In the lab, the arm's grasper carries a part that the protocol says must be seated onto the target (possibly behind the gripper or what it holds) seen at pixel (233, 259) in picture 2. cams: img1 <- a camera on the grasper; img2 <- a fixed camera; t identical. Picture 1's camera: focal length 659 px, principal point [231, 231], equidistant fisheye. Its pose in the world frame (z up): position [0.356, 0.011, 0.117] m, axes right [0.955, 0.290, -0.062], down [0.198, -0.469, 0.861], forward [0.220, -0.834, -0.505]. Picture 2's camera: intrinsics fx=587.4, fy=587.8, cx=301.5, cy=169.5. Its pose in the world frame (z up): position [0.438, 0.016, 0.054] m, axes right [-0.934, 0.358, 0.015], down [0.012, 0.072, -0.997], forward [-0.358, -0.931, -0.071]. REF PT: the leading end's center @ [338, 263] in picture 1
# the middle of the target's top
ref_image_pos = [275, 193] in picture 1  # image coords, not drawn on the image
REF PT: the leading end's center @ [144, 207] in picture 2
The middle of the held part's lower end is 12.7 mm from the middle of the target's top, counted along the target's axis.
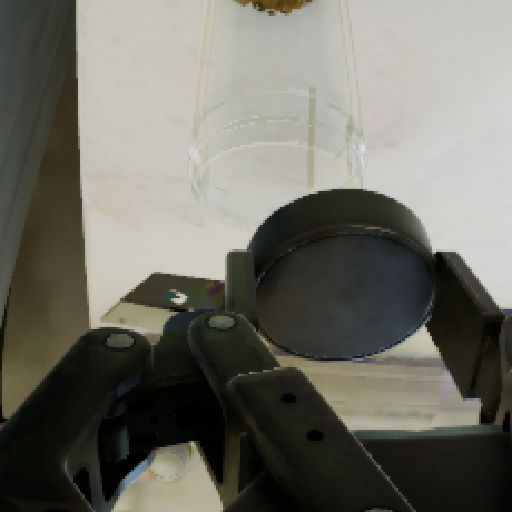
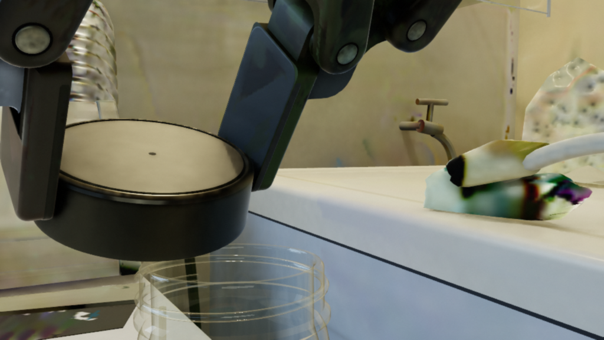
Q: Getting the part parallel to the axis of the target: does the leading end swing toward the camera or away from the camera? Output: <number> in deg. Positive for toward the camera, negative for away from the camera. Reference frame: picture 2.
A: 19
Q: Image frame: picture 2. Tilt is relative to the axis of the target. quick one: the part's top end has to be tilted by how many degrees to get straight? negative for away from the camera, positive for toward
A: -19°
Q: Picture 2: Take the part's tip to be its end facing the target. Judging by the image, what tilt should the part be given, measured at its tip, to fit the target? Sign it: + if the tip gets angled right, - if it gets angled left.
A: 6°
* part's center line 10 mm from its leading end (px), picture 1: [342, 290]
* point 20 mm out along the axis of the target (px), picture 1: [273, 262]
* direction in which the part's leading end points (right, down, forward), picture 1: [0.01, -0.65, 0.76]
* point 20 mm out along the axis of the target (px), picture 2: [234, 178]
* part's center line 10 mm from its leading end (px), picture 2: [147, 169]
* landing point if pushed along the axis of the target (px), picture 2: [144, 259]
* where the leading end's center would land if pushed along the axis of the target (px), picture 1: [337, 222]
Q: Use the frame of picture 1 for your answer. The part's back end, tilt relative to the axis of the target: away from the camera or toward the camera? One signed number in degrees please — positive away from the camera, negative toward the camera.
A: -19
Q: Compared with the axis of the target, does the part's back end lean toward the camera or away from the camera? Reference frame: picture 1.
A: toward
